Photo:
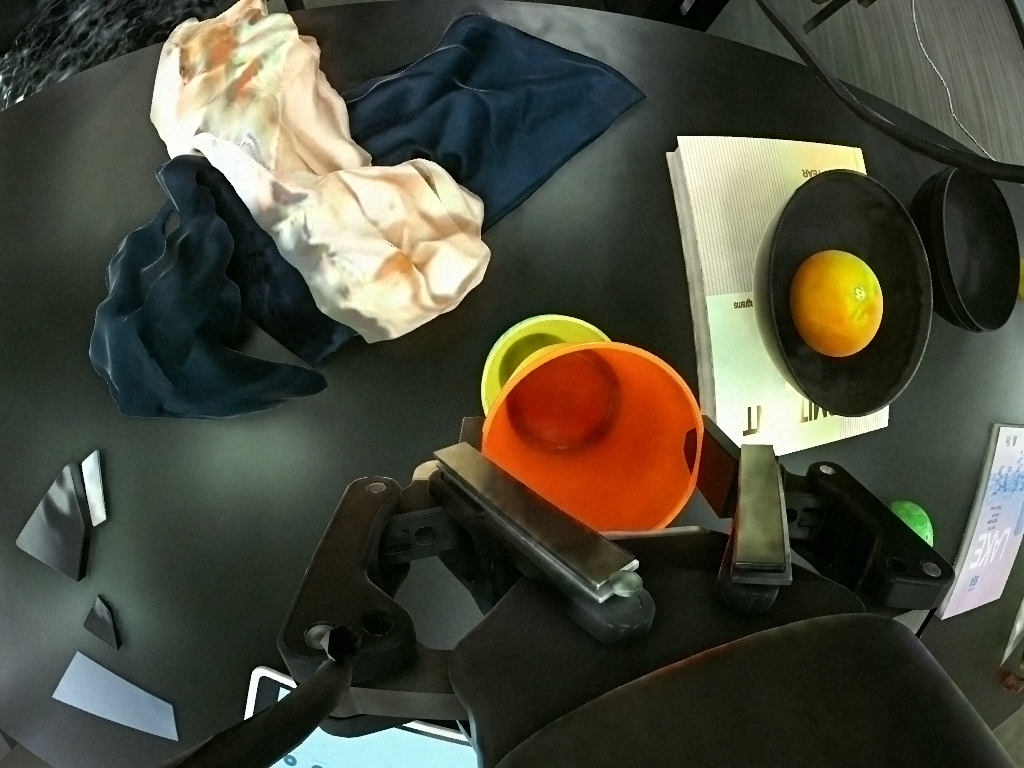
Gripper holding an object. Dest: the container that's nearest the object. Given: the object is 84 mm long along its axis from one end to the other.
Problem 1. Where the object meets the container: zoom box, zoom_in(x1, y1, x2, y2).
zoom_in(440, 250, 740, 550)
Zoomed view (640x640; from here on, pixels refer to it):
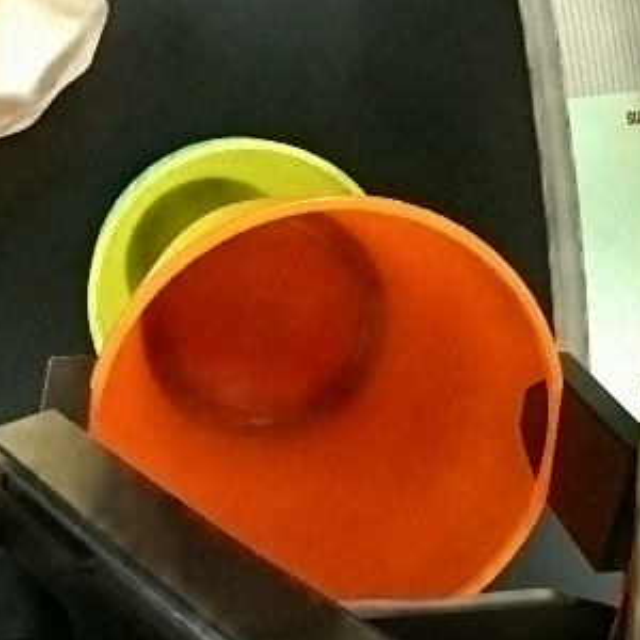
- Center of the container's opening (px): (248, 300)
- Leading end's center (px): (262, 318)
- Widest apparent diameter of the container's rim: 302 px
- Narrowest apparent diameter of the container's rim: 293 px
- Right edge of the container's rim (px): (395, 299)
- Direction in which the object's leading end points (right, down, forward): [-0.03, -0.20, 0.98]
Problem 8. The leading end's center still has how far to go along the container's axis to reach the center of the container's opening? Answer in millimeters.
Unclear when looking along the axis: roughly 6 to 32 mm. A look from the side would settle it.
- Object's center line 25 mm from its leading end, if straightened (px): (281, 337)
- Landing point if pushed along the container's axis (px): (257, 312)
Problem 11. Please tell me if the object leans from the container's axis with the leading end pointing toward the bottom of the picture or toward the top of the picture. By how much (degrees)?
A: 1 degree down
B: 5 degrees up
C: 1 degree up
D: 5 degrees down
B
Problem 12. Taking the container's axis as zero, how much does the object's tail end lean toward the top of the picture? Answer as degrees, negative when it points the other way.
-5
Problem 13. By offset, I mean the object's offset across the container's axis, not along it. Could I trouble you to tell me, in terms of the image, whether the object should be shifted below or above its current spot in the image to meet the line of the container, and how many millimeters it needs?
Above, 2.9 mm
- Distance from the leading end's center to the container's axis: 3.5 mm
